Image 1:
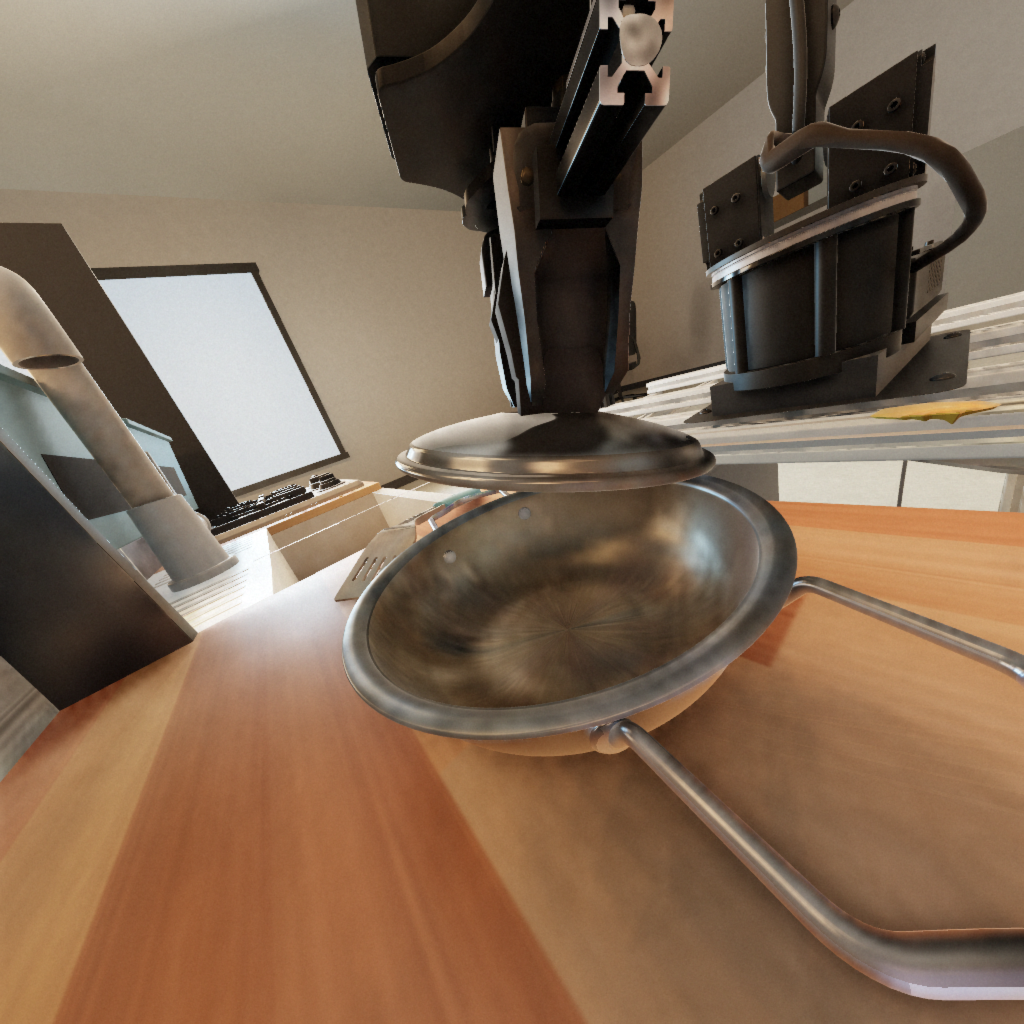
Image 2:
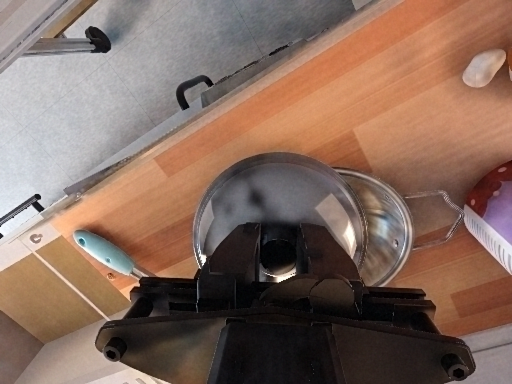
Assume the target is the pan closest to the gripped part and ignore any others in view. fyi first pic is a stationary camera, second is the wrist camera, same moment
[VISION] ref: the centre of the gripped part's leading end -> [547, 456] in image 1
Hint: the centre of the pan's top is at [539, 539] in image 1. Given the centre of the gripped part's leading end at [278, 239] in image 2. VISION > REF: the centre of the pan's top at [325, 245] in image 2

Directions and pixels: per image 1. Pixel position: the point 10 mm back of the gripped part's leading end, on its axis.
[547, 423]
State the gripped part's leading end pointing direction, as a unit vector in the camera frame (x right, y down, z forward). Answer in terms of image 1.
[0.02, 0.95, 0.31]
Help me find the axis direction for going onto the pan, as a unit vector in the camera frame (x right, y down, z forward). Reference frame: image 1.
[0.30, 0.90, 0.33]
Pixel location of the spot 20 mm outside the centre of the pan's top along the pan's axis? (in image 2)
[330, 269]
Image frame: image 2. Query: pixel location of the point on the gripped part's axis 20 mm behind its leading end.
[278, 254]
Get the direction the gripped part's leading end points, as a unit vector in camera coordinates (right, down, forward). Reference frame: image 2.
[0.08, -0.19, 0.98]
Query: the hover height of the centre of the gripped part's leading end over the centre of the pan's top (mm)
14 mm
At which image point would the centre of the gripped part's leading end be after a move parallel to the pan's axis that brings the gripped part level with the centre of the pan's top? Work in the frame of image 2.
[279, 224]
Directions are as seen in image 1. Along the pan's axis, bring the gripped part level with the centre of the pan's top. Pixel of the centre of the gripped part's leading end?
[558, 495]
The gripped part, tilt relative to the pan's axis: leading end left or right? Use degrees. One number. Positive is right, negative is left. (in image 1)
-16
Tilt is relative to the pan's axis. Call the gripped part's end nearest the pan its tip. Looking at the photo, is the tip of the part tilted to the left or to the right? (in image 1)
To the left.
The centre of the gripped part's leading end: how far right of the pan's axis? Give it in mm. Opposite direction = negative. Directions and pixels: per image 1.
9
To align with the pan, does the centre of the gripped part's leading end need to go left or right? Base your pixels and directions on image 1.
left
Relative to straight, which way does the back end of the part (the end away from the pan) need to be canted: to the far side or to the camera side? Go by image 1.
Camera side
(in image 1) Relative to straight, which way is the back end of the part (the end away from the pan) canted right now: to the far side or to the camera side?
Far side
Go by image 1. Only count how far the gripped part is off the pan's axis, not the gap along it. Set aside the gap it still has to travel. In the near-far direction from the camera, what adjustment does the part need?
Move it nearer the camera.
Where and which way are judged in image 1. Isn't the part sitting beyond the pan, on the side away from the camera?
Yes
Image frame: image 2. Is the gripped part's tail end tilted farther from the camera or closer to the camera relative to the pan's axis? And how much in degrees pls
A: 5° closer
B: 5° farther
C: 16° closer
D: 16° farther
C
